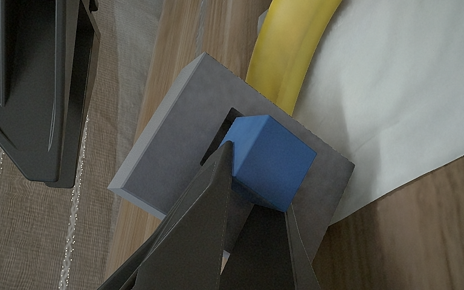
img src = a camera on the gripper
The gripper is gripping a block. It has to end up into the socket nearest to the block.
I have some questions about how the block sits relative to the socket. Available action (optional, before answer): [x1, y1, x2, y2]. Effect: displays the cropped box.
[140, 80, 350, 290]
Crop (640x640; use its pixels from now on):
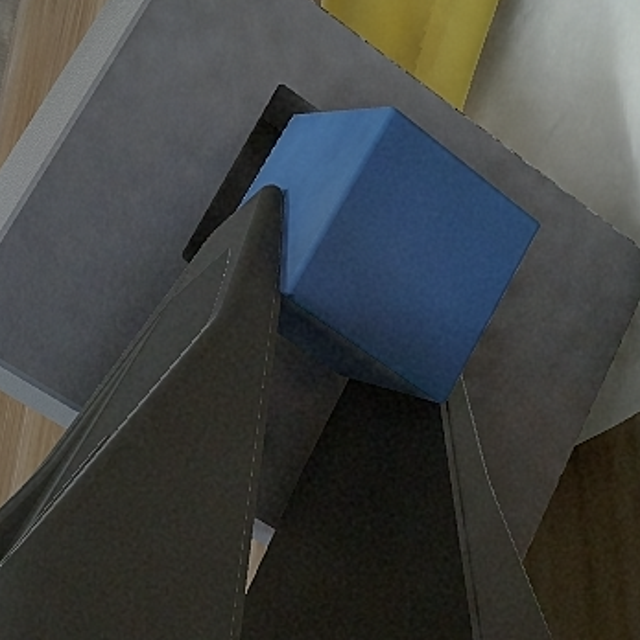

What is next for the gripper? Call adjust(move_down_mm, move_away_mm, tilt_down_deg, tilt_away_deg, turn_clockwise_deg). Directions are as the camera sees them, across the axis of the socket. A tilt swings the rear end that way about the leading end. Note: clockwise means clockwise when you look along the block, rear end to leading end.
adjust(-3.0, 1.0, -6, -1, 0)

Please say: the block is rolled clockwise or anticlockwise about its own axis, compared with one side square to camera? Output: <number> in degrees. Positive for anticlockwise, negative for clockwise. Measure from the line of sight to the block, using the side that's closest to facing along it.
-27
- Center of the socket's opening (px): x=313, y=224
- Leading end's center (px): x=317, y=246
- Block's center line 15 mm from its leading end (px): x=374, y=252
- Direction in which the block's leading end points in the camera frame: [-0.44, -0.02, 0.90]
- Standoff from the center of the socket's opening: 2 mm
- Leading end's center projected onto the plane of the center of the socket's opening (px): x=310, y=247
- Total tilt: 6°
